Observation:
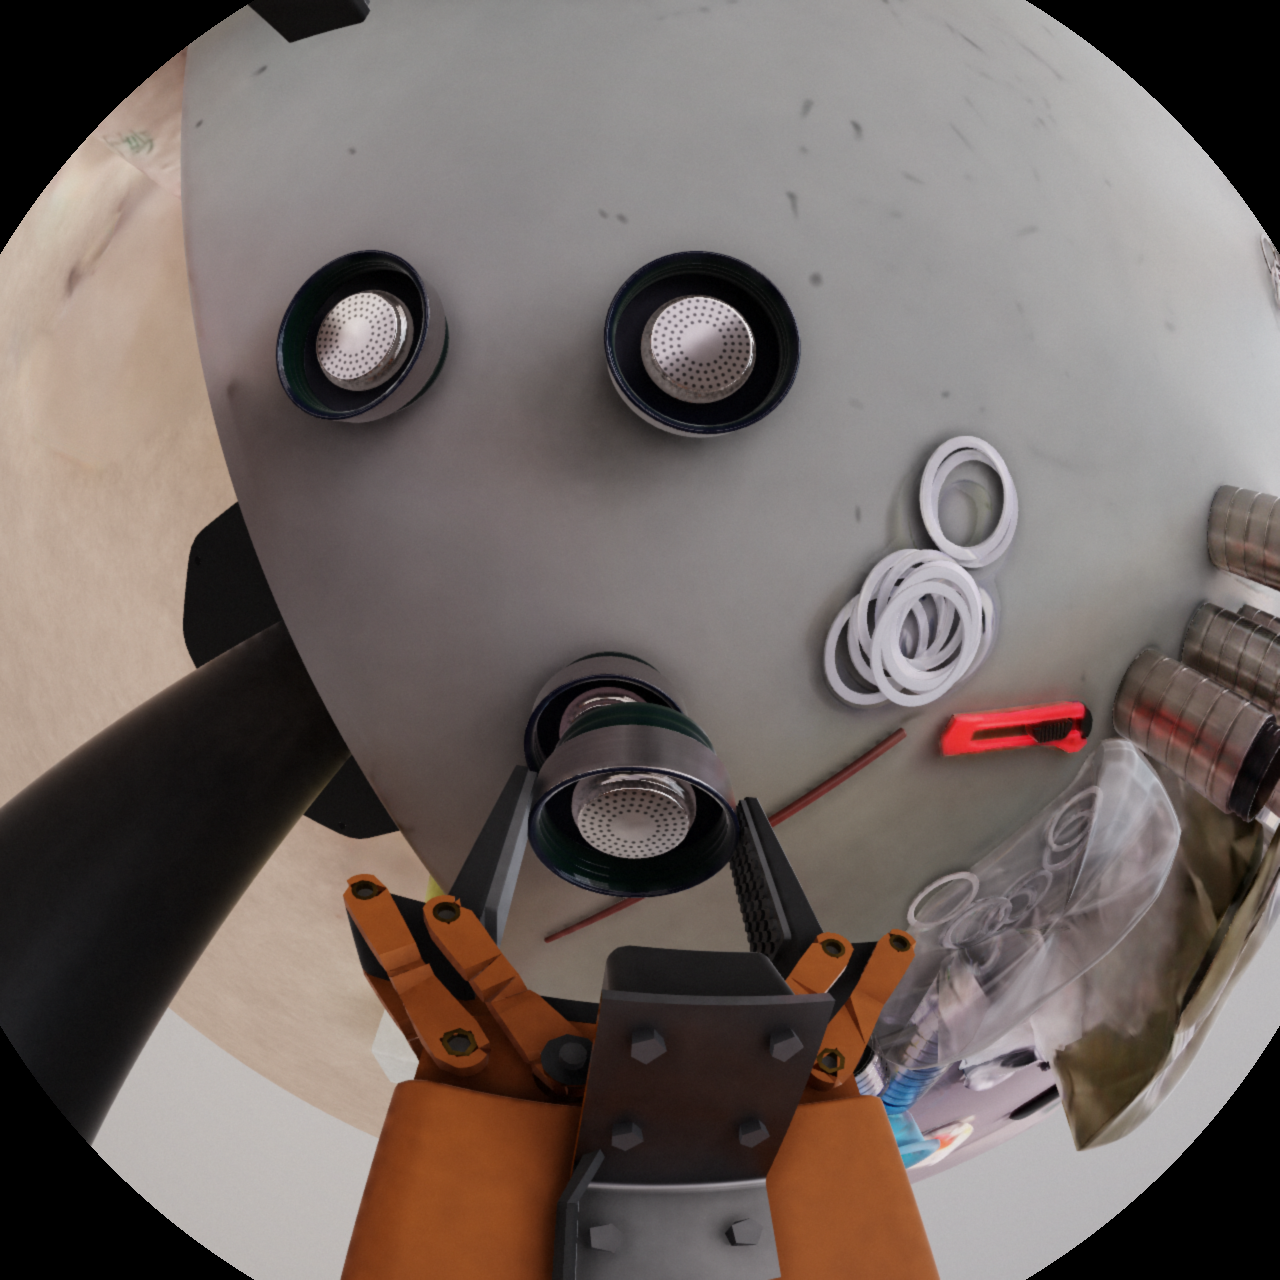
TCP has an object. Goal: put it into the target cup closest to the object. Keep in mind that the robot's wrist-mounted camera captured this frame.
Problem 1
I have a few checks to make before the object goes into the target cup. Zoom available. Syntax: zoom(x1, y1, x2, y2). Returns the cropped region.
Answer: zoom(450, 570, 820, 940)
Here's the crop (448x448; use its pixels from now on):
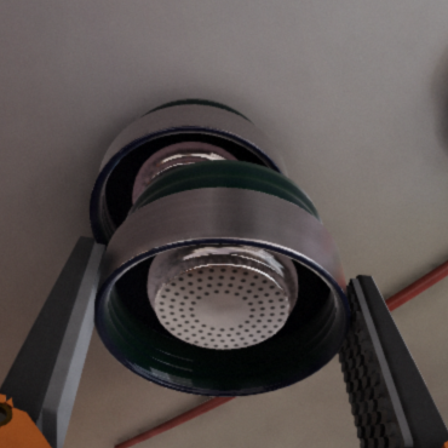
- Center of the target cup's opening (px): (191, 221)
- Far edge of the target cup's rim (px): (192, 298)
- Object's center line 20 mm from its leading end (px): (222, 284)
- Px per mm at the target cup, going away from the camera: 2.6
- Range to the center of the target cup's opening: 20.6 cm
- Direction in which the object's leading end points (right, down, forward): [0.01, -0.49, 0.87]
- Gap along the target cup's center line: 13.7 mm
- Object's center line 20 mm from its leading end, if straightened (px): (225, 274)
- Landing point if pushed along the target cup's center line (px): (223, 213)

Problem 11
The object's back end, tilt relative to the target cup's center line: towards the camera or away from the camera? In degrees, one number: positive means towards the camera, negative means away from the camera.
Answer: -11

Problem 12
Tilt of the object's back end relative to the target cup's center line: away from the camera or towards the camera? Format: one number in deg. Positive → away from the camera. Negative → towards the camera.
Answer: +11

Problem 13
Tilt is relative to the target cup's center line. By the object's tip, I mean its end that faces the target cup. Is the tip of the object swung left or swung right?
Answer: It's swung right.

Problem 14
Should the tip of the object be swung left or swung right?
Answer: It should be swung left.

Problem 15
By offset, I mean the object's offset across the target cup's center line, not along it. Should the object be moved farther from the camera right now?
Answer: Yes

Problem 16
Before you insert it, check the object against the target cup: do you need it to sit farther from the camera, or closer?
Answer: Farther
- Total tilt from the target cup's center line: 11°
